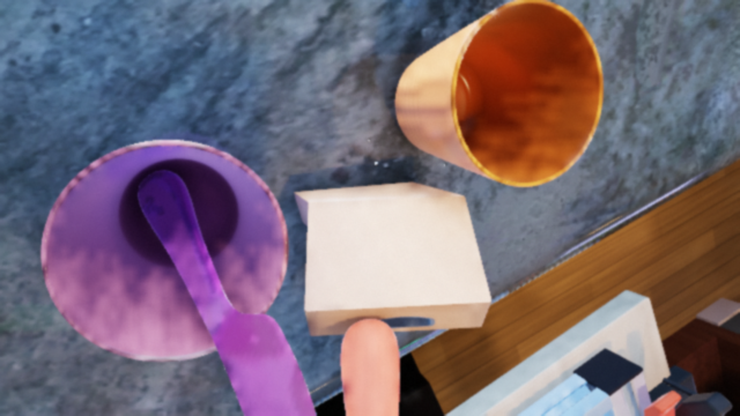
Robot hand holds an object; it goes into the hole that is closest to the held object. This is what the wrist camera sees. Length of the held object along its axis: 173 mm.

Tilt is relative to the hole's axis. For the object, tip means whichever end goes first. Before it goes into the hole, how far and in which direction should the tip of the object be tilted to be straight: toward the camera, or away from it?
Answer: 3° toward the camera

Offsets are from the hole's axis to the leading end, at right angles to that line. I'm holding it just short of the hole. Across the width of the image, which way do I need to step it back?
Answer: To the right.

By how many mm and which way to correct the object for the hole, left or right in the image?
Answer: 13 mm right

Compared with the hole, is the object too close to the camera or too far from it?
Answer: Too close

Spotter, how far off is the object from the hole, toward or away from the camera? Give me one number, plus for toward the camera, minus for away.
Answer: +6 mm

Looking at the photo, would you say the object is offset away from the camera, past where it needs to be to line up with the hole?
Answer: No
